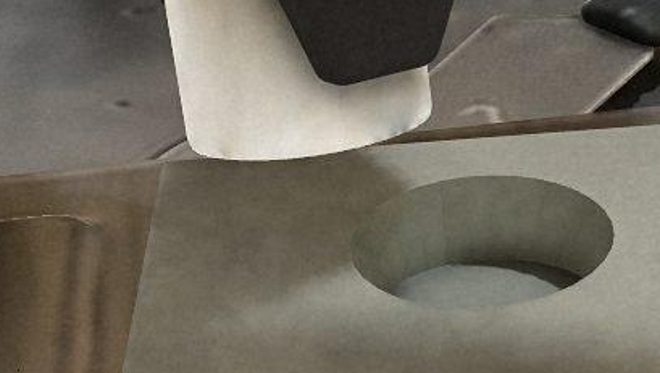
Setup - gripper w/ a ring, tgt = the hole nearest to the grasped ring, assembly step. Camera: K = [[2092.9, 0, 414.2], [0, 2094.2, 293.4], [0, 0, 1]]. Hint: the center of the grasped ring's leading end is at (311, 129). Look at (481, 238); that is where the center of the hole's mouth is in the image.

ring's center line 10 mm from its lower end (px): (299, 47)
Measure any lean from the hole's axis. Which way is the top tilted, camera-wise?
Away from the camera.
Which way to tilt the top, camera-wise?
Toward the camera.
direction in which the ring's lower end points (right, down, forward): [0.13, 0.95, 0.30]
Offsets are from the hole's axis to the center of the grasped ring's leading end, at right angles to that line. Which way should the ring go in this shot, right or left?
It should go right.
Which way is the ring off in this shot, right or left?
It's off to the left.
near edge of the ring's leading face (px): (307, 159)
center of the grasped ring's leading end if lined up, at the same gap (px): (475, 152)
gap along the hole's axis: 11.4 mm
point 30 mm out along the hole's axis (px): (464, 4)
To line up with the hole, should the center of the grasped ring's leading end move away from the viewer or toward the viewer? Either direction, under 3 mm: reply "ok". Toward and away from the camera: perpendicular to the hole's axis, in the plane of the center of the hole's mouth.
toward
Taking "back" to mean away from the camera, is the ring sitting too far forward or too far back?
too far back
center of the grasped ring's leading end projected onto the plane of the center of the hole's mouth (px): (320, 213)
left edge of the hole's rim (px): (349, 250)
